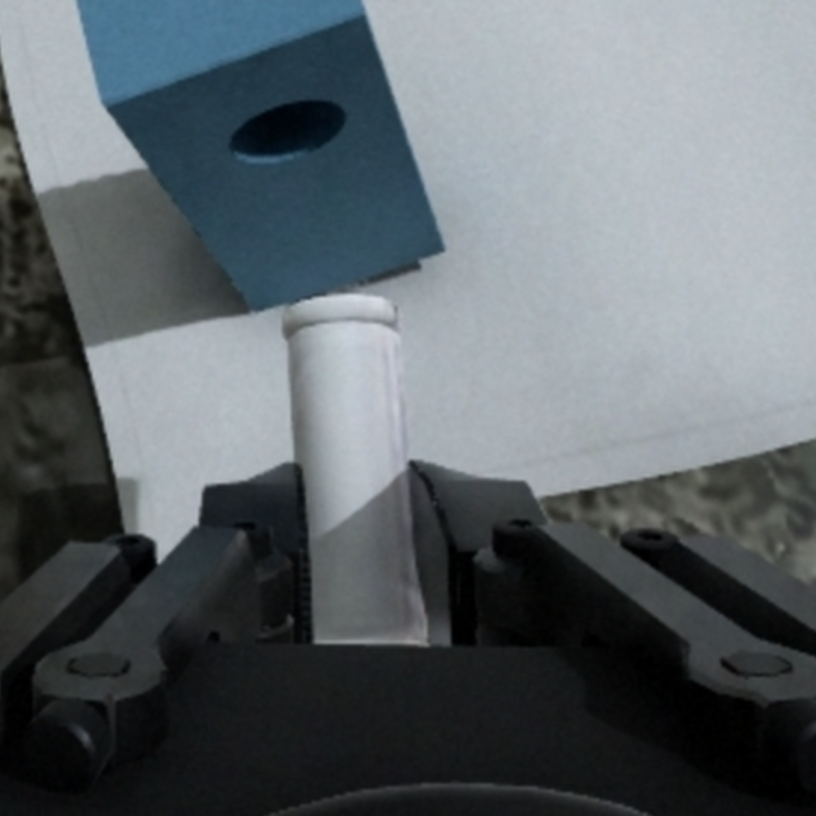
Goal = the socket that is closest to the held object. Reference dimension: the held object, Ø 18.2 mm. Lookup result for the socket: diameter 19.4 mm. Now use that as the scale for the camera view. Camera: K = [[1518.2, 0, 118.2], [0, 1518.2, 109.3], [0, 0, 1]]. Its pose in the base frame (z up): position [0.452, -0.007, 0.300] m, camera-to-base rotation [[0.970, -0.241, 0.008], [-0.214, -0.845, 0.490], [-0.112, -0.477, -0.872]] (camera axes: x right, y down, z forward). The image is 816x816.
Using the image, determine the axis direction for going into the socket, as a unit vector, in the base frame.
[0.00, 1.00, 0.00]
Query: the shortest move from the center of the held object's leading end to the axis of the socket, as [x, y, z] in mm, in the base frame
[-0.3, 0.0, 6.4]
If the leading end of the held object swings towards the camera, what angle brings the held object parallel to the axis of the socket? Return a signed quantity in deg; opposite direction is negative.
-3
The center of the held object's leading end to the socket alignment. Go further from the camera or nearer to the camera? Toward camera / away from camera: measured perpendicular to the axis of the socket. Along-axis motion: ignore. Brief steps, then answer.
Leading end at (340, 311), socket at (287, 132)
Gap along the axis ≈ 29.1 mm
Pushed straight in, it lands at (289, 150)
Its miss has a component of 17.5 px further from the camera
Scale that way ≈ 2.74 px/mm
Offset = 17.5 / 2.74 = 6.4 mm
Answer: nearer
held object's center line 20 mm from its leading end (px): (350, 440)
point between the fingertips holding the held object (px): (351, 478)
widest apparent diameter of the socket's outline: 121 px
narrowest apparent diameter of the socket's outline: 54 px
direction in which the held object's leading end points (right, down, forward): [-0.01, -0.91, 0.42]
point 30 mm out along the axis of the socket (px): (341, 302)
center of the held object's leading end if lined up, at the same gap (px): (339, 296)
